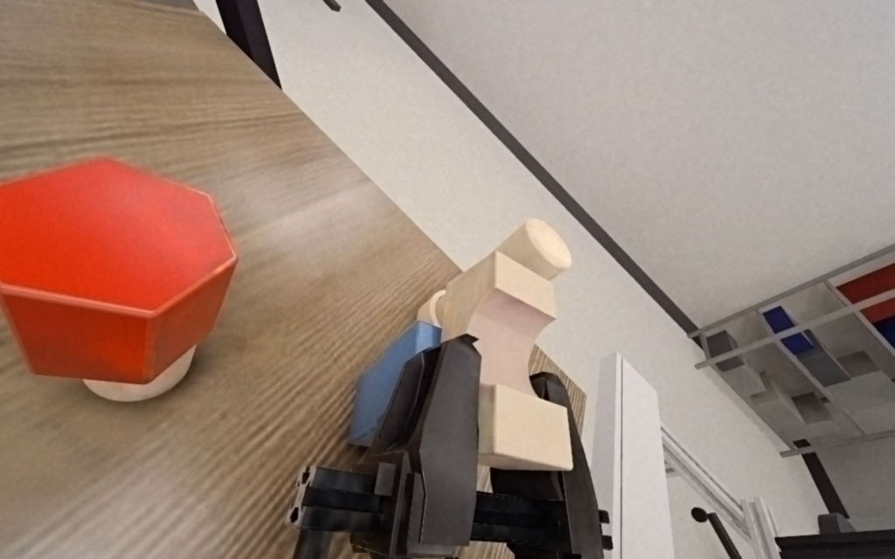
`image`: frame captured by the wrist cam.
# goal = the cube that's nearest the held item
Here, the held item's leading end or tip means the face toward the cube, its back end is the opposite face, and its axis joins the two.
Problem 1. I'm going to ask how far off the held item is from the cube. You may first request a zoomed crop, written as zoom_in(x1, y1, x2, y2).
zoom_in(340, 230, 610, 500)
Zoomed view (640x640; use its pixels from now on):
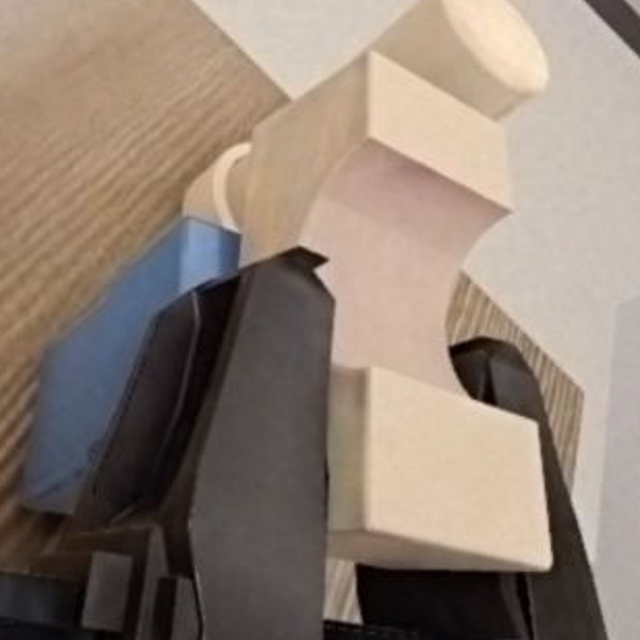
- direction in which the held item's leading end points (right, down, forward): [-0.60, 0.41, 0.69]

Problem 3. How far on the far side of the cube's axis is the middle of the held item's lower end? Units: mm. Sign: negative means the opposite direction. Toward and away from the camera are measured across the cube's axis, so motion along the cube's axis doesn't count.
2.3
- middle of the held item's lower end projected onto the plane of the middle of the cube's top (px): (287, 343)
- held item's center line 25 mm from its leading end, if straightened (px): (428, 258)
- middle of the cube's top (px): (260, 318)

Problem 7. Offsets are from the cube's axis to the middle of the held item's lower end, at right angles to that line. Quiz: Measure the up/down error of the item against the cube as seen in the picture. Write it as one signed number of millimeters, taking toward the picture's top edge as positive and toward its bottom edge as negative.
-5.5 mm

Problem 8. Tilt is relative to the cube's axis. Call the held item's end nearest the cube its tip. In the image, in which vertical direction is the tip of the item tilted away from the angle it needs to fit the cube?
Up

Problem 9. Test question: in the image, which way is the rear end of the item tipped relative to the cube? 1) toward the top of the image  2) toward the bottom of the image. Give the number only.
2
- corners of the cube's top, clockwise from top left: (182, 208), (327, 262), (343, 434), (173, 392)
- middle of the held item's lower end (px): (311, 329)
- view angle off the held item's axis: 43.2 degrees

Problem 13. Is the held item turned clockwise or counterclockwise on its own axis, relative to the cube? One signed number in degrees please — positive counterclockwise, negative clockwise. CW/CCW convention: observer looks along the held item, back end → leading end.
-1.2

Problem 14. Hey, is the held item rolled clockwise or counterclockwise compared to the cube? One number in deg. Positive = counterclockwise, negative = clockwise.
-1.2
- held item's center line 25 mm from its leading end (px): (434, 284)

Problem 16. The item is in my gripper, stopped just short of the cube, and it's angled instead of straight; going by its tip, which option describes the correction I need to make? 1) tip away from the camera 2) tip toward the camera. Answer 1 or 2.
2
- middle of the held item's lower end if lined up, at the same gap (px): (283, 303)
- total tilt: 8.6 degrees
